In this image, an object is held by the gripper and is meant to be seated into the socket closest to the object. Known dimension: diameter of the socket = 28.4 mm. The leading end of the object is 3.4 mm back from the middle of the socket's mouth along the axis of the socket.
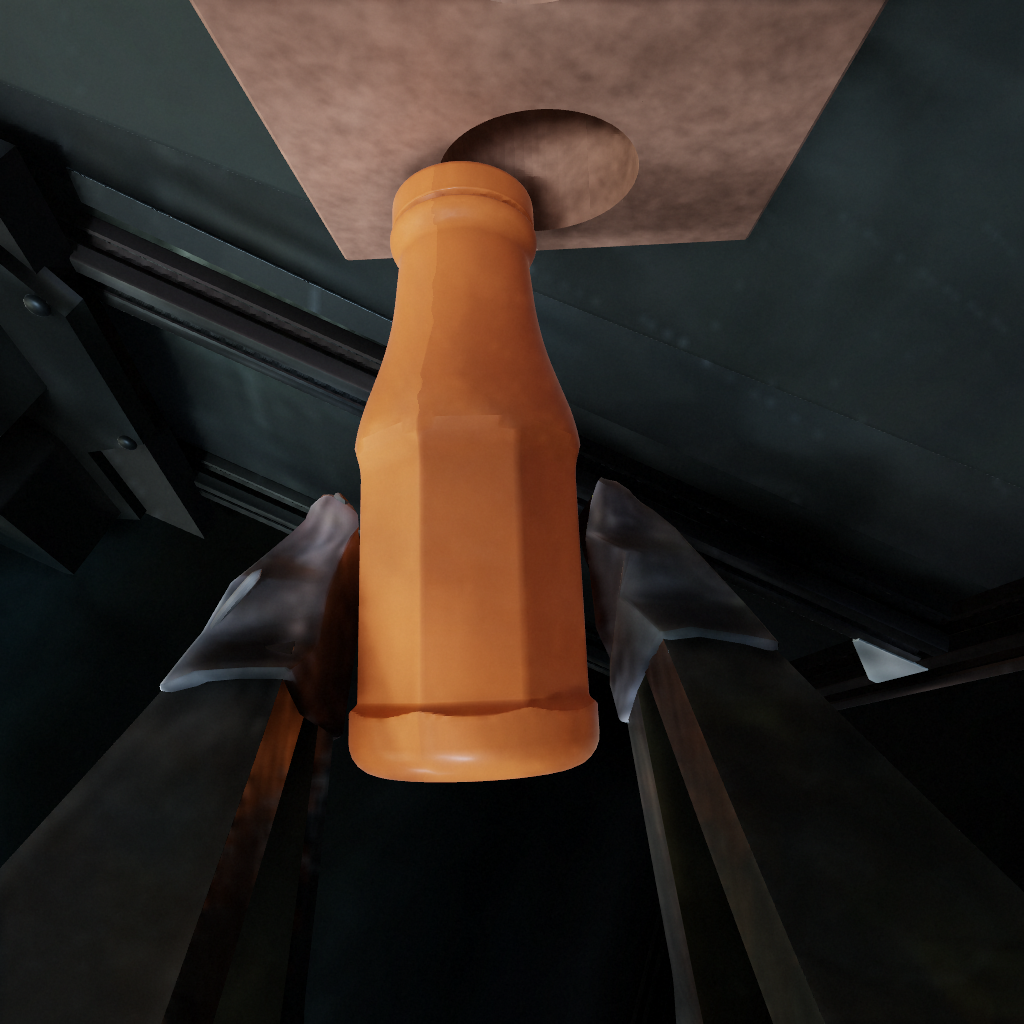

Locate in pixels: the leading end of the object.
(463, 209)
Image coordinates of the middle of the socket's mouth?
(537, 179)
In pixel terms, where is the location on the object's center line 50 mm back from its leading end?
(471, 550)
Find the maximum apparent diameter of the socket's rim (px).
200 px
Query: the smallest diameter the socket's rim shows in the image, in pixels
121 px
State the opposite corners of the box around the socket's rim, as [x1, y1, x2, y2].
[438, 109, 638, 230]
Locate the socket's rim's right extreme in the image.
(637, 176)
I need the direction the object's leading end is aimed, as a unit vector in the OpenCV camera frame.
[-0.04, -0.97, 0.24]
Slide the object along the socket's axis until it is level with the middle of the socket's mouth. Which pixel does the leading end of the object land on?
(462, 187)
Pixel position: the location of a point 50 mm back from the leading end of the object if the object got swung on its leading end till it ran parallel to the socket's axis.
(471, 555)
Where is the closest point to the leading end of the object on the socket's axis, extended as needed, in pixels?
(538, 201)
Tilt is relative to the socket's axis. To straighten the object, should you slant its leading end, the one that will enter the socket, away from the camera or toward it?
toward
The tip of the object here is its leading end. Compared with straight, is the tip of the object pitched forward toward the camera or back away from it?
The tip is pitched back away from the camera.
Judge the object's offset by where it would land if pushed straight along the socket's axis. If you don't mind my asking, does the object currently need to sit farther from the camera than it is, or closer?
closer
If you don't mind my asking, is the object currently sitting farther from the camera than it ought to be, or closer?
farther
